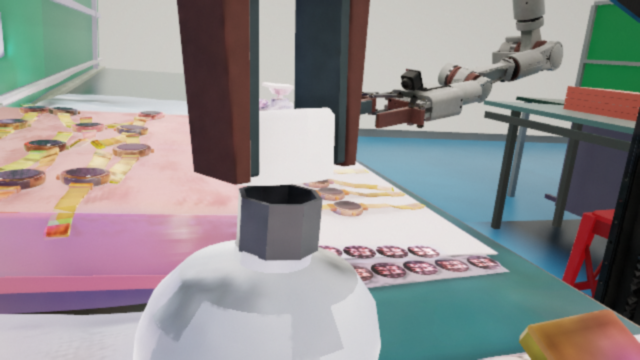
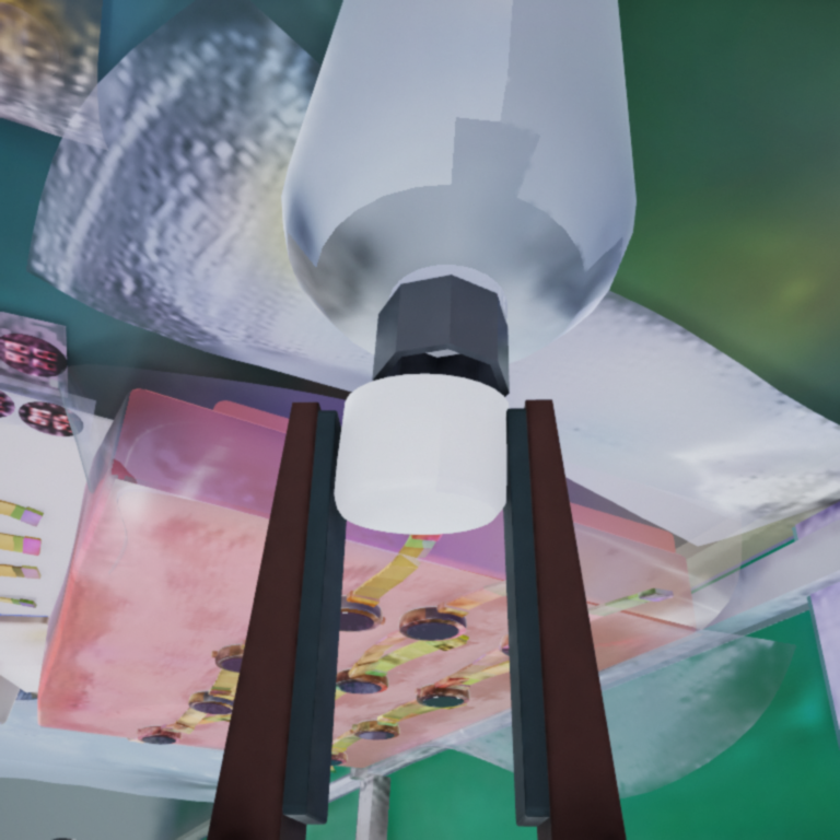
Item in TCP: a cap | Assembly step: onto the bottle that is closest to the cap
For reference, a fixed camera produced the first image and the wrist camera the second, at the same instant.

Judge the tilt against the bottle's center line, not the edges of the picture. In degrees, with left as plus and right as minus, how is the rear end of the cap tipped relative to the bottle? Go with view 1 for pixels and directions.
+8°
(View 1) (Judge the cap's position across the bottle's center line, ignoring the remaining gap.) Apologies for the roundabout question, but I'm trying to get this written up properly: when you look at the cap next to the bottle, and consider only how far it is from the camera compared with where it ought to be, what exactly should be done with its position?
Move it closer to the camera
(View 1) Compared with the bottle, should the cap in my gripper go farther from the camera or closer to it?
It should go closer to the camera.
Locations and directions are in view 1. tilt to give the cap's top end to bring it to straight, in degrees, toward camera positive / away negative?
+8°
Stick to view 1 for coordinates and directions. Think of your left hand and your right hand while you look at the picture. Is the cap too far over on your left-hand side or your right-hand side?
It's too far over on the right-hand side.
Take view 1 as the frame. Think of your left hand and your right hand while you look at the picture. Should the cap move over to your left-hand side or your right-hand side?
It should move over to the left-hand side.
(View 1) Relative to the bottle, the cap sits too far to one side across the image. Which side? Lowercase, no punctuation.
right
